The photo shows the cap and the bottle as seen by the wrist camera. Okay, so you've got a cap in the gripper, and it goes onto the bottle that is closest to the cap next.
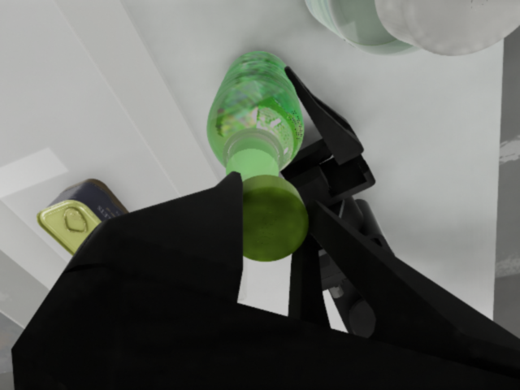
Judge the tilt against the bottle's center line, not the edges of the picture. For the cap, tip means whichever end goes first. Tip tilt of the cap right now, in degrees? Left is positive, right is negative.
+5°

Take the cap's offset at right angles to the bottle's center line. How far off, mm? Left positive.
-6.2 mm

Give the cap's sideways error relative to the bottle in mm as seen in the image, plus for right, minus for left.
+6.2 mm

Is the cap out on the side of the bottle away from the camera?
No

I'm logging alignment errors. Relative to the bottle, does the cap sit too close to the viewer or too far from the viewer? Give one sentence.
It sits too close to the viewer.

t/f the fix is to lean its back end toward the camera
false

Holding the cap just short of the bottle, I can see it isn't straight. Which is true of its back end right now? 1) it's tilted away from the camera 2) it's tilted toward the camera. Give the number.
2

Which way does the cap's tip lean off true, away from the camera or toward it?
Away
